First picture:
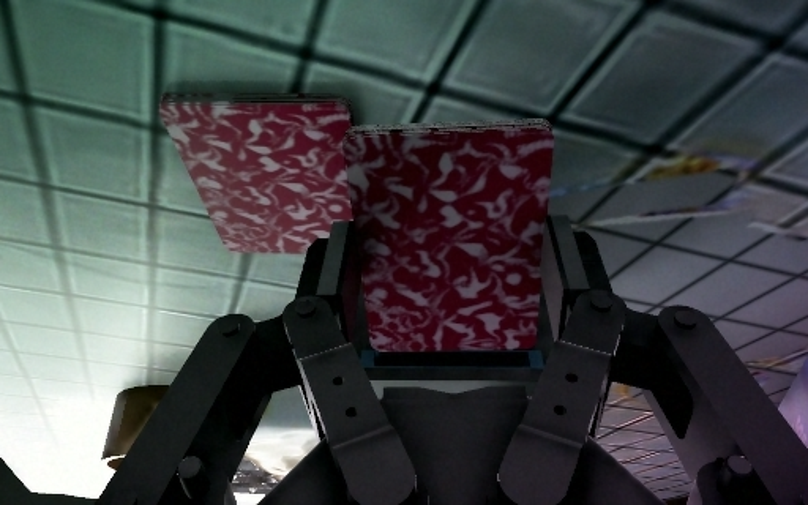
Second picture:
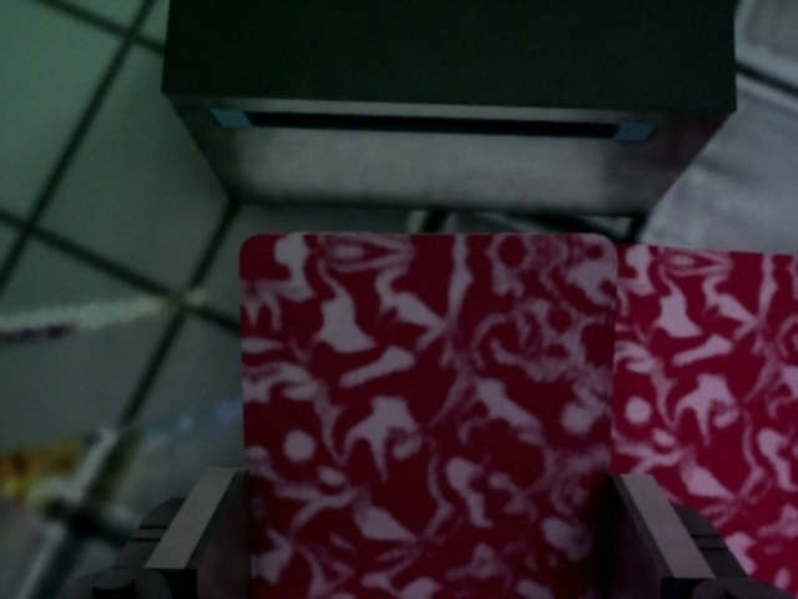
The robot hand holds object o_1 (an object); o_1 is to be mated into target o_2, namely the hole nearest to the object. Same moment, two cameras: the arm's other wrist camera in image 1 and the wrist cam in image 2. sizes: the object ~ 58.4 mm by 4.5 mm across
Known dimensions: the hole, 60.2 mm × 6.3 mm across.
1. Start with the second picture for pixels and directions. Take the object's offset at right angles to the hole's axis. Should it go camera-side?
No.
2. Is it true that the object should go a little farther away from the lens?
Yes
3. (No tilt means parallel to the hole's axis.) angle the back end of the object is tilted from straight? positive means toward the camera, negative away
-20°
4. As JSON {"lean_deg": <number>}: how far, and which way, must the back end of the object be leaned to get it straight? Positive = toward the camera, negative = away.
{"lean_deg": 20}
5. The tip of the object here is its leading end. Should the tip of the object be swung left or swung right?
It should be swung right.
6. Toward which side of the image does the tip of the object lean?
Left
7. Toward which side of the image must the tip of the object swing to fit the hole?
Right
